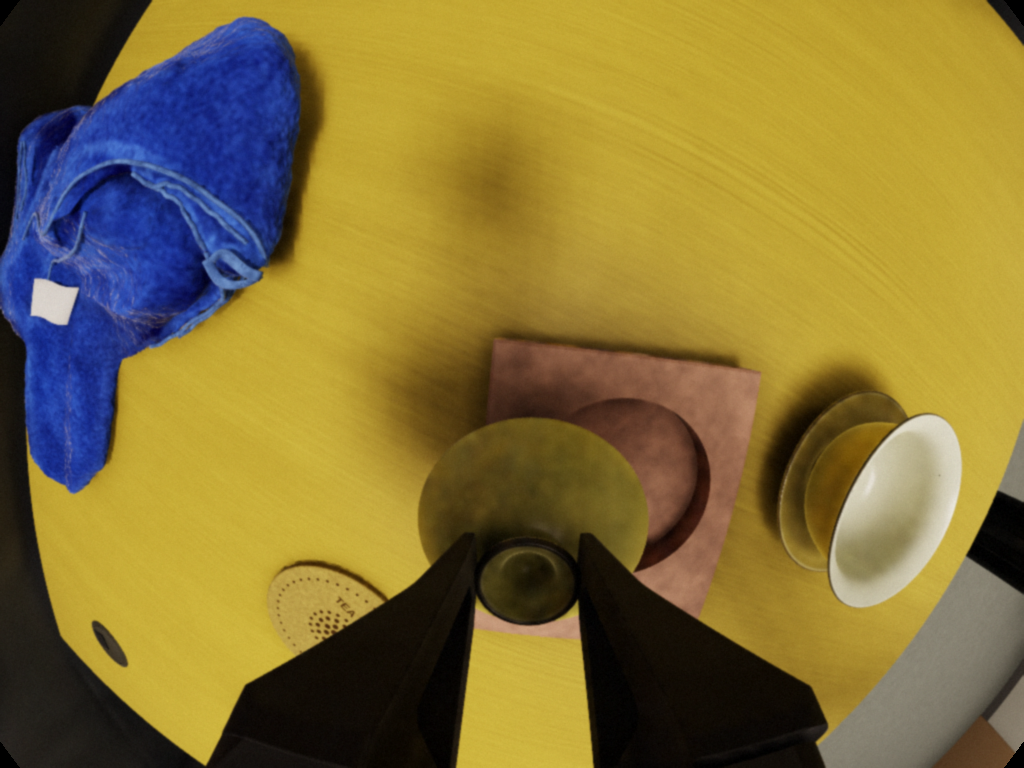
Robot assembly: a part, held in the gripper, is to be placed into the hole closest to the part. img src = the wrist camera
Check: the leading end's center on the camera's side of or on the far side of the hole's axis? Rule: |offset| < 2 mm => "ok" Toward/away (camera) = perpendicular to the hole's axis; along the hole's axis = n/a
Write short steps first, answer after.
Leading end at (532, 530), hole at (619, 494)
Gap along the axis ≈ 35.0 mm
Pushed straight in, it lands at (534, 490)
Its miss has a component of 20.8 px towards the camera
Scale that way ≈ 2.26 px/mm
Offset = 20.8 / 2.26 = 9.2 mm
So: camera's side
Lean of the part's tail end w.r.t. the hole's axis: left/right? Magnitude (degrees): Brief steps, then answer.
Leading end at (532, 530)
30 mm back along its center line: (527, 580)
If it were straight, that would be at (529, 580)
The difference has a component of 1.1 px left
At about 3.77 px/mm, that's 1.1 / 3.77 = 0.3 mm
Its tail end leans asin(0.3 / 30) = 1° that way, so its leading end points right
So: left, 1 degree
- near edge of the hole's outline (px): (602, 400)
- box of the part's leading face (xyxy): [419, 416, 647, 620]
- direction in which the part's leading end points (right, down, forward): [0.08, -0.13, 0.99]
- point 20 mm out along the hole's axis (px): (628, 514)
